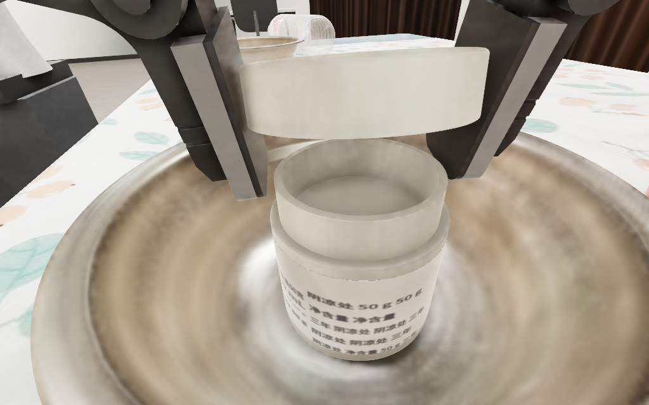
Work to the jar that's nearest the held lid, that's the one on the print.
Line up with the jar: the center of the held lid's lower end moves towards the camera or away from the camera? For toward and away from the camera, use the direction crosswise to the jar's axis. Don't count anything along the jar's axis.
Towards
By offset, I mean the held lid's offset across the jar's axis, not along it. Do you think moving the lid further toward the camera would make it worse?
No
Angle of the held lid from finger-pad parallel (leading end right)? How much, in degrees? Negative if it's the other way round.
0
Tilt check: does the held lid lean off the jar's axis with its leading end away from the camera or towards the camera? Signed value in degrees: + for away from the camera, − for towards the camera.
-11
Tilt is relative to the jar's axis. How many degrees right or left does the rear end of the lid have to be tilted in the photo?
2° right.
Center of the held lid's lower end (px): (358, 116)
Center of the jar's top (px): (358, 169)
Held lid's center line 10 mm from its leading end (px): (358, 70)
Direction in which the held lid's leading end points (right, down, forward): [0.06, 0.92, 0.40]
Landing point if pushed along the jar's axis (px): (357, 165)
